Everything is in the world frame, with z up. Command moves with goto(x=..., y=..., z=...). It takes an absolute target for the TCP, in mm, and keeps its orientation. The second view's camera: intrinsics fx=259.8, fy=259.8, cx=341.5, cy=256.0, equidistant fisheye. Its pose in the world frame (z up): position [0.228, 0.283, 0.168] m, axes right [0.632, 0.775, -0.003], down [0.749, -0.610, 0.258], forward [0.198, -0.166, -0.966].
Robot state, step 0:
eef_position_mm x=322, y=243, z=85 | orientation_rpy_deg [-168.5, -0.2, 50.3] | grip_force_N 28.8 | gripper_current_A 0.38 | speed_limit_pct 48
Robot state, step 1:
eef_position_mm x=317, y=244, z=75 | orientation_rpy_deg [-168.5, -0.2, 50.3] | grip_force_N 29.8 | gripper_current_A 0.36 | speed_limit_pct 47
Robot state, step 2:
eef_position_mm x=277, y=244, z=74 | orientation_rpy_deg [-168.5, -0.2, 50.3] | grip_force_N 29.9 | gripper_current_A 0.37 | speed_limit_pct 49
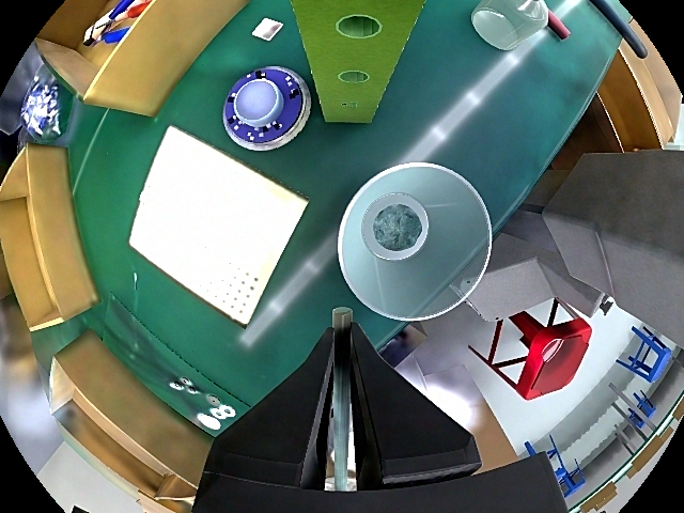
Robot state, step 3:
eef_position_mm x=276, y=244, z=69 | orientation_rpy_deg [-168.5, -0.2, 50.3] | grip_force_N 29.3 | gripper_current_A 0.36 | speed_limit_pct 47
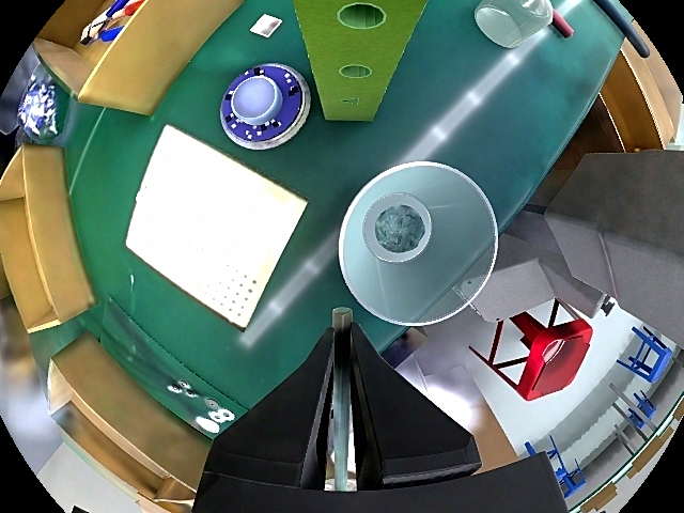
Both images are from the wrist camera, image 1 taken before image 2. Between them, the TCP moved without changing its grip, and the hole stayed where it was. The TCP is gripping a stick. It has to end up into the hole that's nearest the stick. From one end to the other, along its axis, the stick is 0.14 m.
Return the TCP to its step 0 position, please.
goto(x=322, y=243, z=85)
